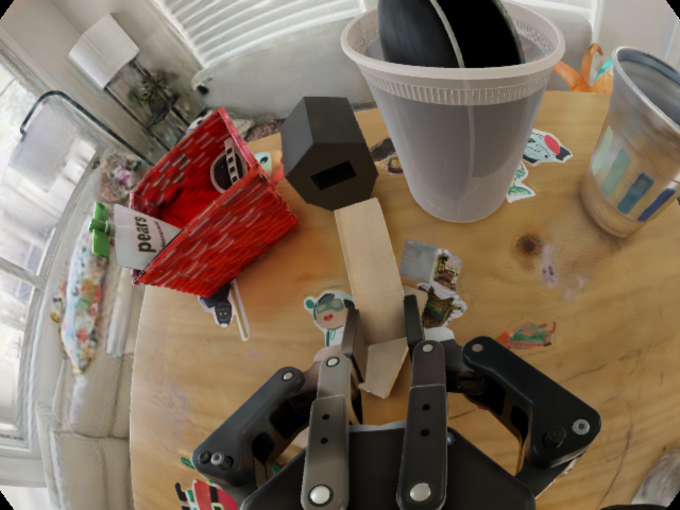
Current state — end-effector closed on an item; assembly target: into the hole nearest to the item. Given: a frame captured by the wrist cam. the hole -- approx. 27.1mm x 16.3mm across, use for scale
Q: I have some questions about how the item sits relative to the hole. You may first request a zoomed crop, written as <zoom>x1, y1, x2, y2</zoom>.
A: <zoom>250, 80, 570, 400</zoom>
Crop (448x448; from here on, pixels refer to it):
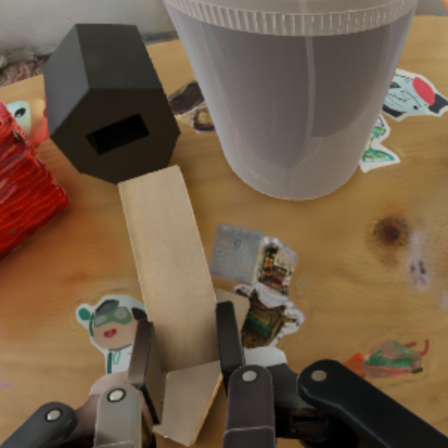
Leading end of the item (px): [151, 180]
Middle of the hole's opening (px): [117, 135]
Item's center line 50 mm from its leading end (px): [180, 298]
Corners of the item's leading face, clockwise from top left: [117, 182], [177, 163], [183, 177], [127, 194]
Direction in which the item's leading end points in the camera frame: [-0.20, -0.94, 0.28]
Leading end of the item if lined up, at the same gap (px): [131, 188]
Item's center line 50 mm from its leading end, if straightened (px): [182, 291]
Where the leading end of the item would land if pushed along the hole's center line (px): [135, 126]
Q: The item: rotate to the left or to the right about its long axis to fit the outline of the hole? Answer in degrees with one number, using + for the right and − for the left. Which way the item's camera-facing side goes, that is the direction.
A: -2
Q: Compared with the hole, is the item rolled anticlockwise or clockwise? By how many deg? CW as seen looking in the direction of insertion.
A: Clockwise, 2°
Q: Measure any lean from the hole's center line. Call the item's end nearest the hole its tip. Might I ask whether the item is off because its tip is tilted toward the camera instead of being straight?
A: Yes
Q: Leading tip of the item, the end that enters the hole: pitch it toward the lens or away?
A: Away
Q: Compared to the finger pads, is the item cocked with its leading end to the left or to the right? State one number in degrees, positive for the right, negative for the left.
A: -4
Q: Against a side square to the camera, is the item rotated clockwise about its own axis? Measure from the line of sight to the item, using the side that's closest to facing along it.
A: No
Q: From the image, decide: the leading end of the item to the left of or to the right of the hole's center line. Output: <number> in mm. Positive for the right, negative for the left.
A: 9
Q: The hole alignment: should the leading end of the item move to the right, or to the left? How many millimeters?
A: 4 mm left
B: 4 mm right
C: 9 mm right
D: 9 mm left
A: D
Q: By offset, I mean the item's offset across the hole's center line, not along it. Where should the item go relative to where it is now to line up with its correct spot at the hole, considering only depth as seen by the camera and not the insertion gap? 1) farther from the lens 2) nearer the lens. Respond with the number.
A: 1
